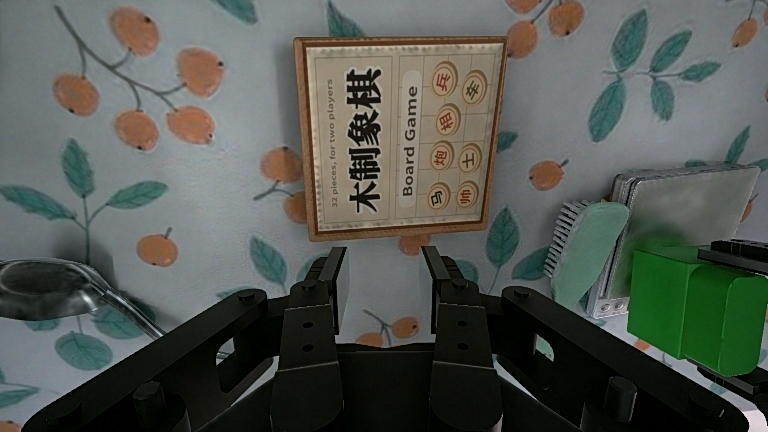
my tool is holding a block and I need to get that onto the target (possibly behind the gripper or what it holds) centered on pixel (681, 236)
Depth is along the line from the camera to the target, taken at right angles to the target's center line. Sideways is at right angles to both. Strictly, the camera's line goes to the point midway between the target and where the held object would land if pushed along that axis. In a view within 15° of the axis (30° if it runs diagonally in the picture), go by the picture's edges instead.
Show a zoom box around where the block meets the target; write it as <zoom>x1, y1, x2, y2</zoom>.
<zoom>448, 112, 768, 432</zoom>
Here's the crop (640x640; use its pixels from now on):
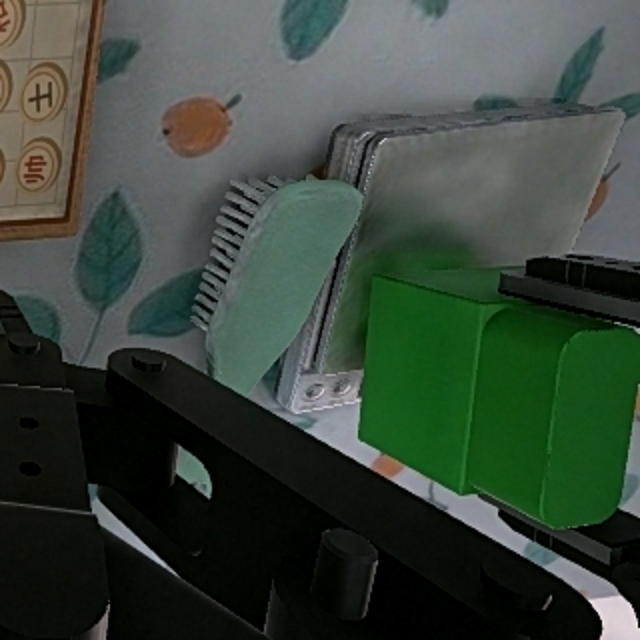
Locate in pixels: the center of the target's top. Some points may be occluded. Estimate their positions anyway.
(467, 249)
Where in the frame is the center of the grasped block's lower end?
(439, 352)
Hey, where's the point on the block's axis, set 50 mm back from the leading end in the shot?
(601, 410)
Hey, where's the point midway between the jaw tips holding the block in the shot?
(513, 383)
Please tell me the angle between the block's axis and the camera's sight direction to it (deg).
51°
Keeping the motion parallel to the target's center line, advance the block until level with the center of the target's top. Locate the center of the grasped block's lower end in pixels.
(405, 330)
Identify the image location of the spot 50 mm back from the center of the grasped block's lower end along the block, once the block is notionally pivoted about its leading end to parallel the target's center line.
(592, 446)
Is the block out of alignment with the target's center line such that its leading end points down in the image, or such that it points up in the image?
down
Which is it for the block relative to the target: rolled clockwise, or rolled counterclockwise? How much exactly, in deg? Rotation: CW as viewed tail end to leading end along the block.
clockwise, 5°
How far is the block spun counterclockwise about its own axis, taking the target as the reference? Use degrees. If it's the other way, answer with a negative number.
-5
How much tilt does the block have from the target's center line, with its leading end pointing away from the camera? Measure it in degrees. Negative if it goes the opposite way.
+7
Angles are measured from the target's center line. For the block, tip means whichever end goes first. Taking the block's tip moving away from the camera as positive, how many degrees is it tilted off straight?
7°
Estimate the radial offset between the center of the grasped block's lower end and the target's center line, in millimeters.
36.6 mm
